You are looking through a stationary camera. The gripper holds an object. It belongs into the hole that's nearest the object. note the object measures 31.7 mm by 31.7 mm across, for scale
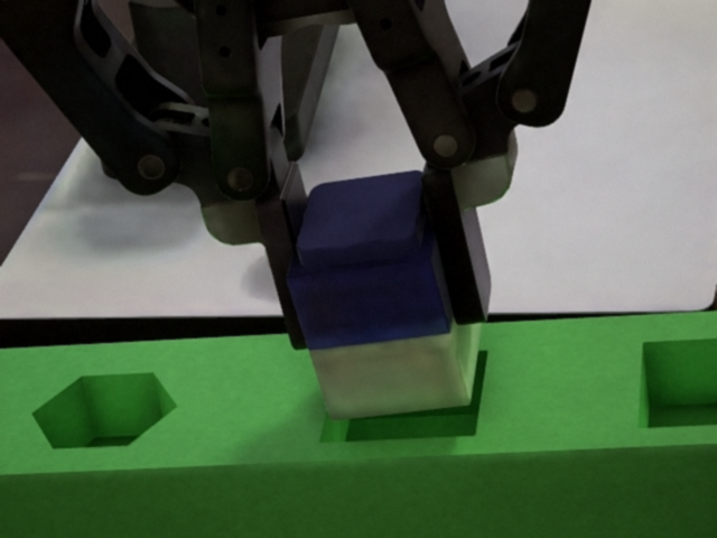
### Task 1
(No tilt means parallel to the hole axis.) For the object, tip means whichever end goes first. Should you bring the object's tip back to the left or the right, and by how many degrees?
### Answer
The left, 6°

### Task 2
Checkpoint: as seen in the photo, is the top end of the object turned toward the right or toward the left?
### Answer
left

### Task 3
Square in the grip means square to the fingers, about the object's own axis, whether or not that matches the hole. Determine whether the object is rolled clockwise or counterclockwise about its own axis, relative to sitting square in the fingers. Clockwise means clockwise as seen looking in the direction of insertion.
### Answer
Clockwise

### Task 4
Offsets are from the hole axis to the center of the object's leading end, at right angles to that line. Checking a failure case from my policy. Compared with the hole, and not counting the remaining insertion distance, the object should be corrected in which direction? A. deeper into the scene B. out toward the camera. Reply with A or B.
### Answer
B

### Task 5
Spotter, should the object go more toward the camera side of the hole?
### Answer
Yes

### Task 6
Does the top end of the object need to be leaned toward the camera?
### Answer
No

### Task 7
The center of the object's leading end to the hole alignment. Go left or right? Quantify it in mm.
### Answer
Left, 1.5 mm

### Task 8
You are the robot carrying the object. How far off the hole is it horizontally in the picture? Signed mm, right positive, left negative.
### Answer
+1.5 mm

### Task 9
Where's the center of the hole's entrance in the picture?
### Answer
[405, 395]

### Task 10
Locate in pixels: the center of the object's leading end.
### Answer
[408, 370]

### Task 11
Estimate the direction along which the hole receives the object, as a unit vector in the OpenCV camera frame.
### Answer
[0.14, 0.86, 0.49]

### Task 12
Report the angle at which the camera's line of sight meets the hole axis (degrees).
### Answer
57°

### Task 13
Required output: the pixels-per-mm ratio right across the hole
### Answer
4.5

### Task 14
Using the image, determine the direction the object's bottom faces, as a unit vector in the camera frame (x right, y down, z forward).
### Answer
[0.24, 0.81, 0.54]

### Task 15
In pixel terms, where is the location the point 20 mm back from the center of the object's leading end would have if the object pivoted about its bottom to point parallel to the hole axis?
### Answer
[396, 293]

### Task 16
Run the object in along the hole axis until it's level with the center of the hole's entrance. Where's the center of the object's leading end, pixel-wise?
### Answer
[411, 390]
